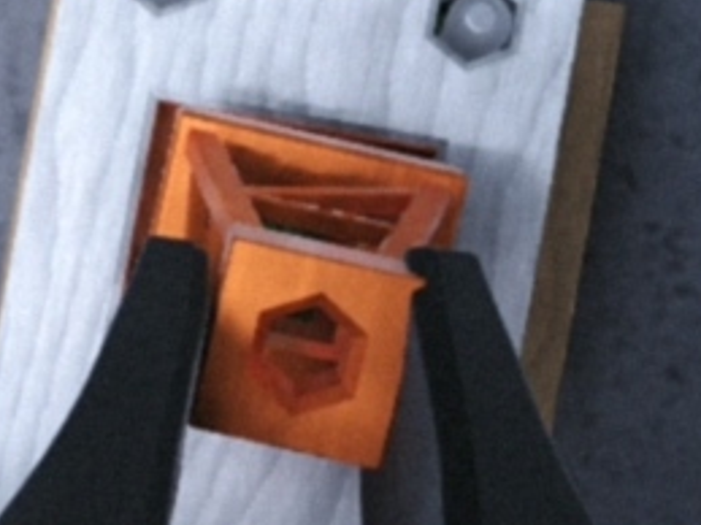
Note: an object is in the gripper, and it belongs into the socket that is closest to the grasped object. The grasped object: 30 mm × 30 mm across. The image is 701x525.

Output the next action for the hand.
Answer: Swing the object's rear end 3 degrees to the left and 12 degrees toward the top of the picture, pivoting on its leading end. Twist it 3 degrees anticlockwise, as seen from its rear end. Shift the object 1.7 mm to the left and 1.3 mm toward the top of the picture. Then guide it straight in.
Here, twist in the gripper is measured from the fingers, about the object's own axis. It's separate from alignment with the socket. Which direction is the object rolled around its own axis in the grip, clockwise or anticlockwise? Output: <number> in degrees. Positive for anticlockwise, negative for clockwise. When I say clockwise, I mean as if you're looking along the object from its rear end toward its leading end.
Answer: -6
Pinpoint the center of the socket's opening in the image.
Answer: (271, 262)
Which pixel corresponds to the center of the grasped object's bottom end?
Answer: (286, 272)
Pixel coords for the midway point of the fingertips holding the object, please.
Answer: (301, 300)
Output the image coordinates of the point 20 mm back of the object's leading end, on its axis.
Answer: (295, 308)
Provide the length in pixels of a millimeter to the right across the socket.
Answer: 9.3
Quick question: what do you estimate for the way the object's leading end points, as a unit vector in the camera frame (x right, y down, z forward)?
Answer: [0.01, -0.16, 0.99]
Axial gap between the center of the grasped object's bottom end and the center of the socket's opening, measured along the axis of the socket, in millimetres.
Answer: Can't tell exactly from nearly end-on: roughly 1 to 23 mm. A look from the side would help.
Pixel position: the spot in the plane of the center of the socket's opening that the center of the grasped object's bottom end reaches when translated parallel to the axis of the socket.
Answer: (287, 274)
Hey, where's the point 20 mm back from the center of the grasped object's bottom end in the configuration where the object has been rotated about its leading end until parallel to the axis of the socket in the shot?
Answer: (283, 265)
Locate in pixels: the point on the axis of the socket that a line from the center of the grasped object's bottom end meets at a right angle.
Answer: (270, 260)
